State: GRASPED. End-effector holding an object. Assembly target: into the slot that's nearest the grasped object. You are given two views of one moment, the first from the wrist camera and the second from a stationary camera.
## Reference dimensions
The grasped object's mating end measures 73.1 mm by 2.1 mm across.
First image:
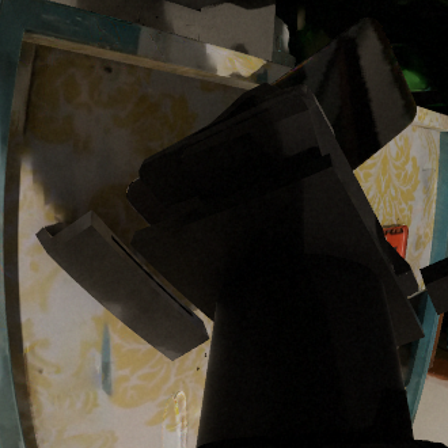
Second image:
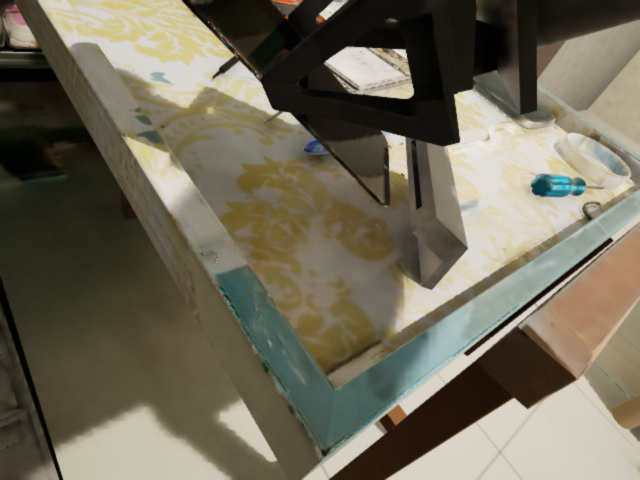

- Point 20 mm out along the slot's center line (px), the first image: [184, 262]
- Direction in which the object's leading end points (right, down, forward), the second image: [0.66, 0.58, 0.47]
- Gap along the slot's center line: 18.0 mm

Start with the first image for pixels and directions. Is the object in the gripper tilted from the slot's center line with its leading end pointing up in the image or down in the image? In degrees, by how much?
1° up
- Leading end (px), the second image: [388, 173]
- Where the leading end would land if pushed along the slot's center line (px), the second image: [407, 192]
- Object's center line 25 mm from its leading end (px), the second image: [362, 143]
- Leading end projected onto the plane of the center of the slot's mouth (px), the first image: [135, 256]
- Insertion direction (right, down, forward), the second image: [0.71, 0.57, 0.42]

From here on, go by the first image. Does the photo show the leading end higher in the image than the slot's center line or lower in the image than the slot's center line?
Higher

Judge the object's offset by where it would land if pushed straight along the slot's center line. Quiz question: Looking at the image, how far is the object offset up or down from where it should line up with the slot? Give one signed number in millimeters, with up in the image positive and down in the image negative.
+17.3 mm

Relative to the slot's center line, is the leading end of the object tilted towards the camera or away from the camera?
Away

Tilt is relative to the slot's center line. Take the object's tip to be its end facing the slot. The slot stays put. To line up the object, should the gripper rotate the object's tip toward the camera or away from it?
Rotate the tip 4° toward the camera.
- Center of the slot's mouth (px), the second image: [415, 170]
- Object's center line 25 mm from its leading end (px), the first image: [199, 213]
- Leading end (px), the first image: [161, 238]
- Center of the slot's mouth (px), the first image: [155, 281]
